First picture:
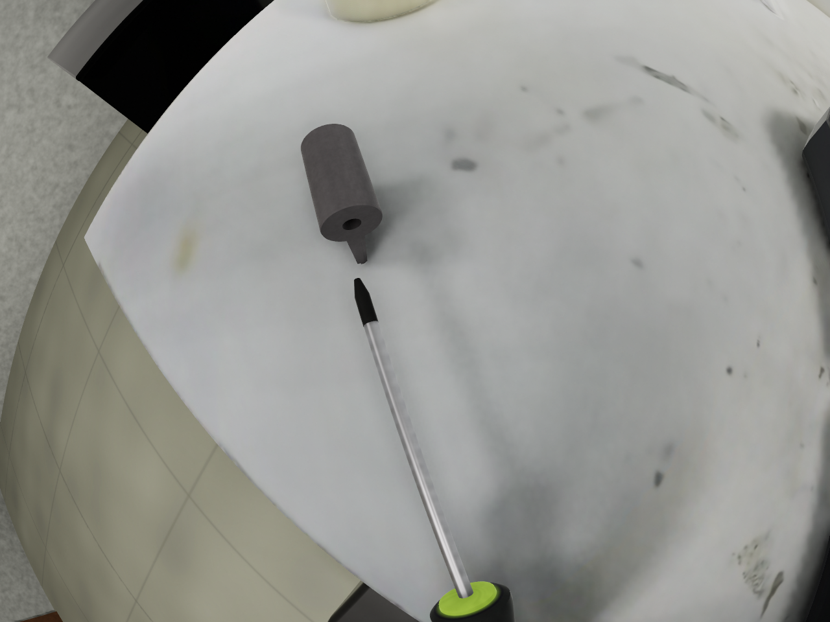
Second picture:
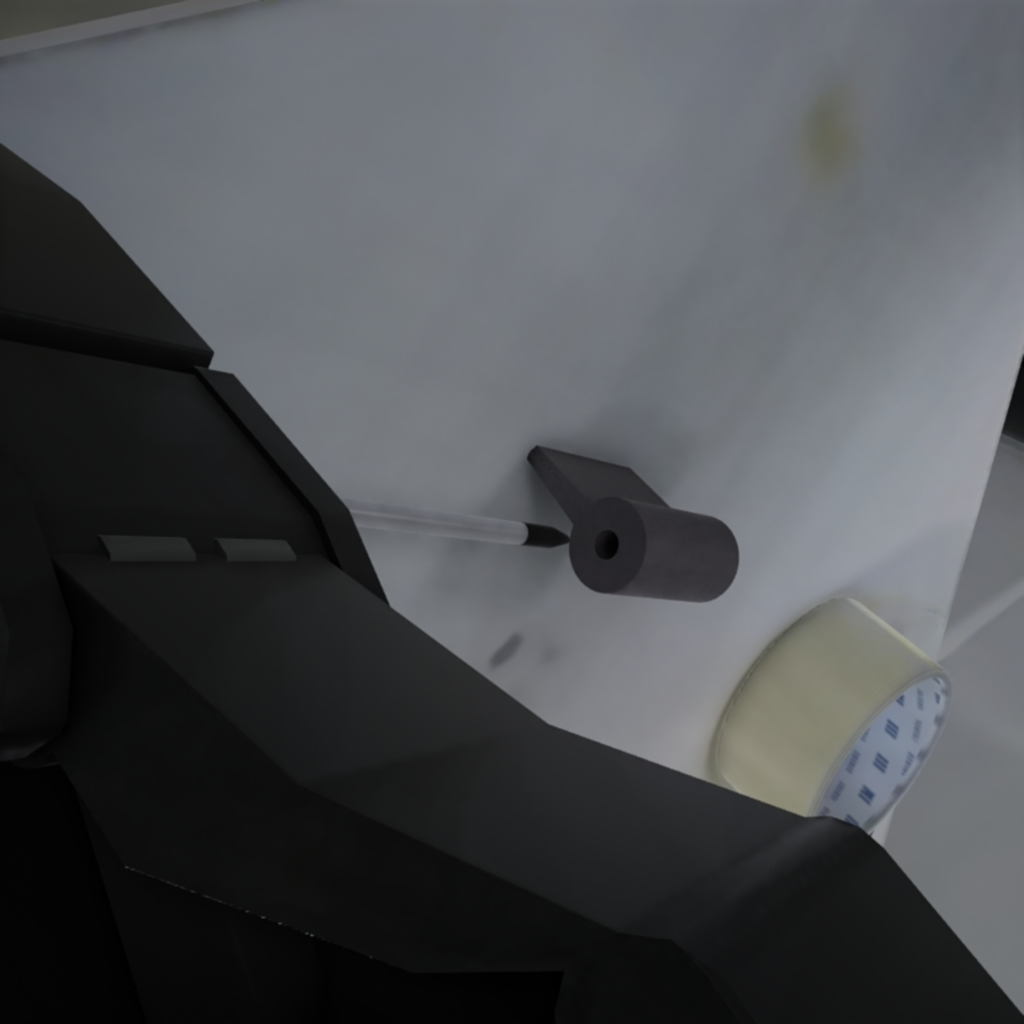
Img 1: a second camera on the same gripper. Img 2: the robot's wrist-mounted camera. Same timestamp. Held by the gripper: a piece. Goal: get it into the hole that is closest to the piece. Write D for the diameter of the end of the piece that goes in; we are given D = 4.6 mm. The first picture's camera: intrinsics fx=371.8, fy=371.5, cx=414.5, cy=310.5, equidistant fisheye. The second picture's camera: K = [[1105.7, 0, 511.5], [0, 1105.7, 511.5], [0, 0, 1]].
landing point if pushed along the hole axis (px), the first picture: (339, 219)
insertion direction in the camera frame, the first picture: [-0.32, -0.91, 0.27]
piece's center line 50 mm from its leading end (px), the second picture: (384, 515)
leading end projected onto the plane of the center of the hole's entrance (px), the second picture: (628, 548)
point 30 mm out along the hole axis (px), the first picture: (377, 305)
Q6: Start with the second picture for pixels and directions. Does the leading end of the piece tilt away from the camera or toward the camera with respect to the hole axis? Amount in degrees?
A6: away, 1°
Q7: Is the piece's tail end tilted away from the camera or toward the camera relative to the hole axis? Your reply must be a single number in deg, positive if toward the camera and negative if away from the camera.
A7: 1
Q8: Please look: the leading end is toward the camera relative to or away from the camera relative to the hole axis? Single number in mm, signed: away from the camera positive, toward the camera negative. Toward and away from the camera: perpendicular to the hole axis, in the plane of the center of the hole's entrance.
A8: -6.0
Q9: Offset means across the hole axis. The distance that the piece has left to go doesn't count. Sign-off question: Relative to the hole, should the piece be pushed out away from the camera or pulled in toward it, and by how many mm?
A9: Out away from the camera, 6.0 mm
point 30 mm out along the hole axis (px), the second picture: (517, 531)
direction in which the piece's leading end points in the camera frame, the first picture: [-0.32, -0.90, 0.28]
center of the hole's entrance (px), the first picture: (351, 224)
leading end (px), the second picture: (567, 539)
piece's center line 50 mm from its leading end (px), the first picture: (410, 442)
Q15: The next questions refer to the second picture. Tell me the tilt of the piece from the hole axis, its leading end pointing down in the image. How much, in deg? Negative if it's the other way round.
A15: -1
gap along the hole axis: 21.4 mm
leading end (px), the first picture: (356, 278)
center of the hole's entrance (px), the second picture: (606, 544)
